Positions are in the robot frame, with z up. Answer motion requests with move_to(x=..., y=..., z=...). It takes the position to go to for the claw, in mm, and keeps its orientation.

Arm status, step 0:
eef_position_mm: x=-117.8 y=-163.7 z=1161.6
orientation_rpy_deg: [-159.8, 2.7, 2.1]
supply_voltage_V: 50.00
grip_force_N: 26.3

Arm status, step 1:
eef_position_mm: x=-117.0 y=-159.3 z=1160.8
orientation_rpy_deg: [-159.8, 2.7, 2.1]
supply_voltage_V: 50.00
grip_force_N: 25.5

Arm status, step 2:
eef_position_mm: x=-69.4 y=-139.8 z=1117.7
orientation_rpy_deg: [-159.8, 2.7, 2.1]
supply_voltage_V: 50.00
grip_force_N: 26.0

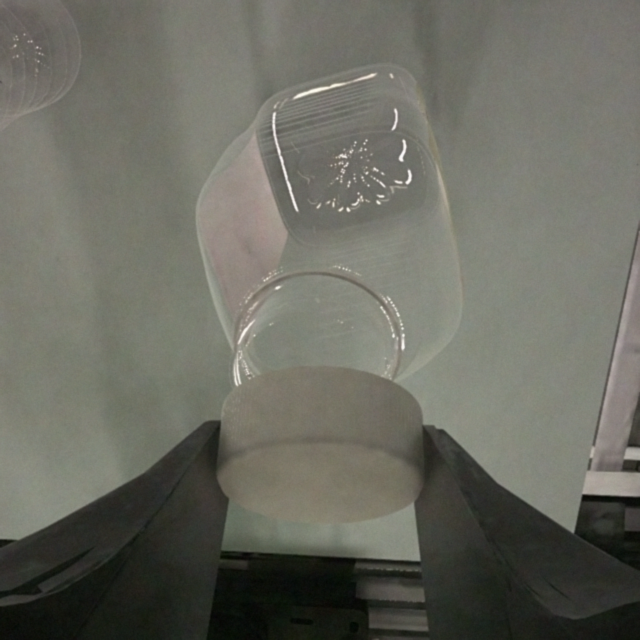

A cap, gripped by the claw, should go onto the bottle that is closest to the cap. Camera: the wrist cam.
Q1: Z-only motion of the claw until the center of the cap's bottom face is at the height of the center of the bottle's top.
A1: move_to(x=-69.4, y=-139.8, z=1104.0)
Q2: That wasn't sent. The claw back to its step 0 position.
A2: move_to(x=-117.8, y=-163.7, z=1161.6)
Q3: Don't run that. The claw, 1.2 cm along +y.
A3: move_to(x=-69.4, y=-127.8, z=1117.7)
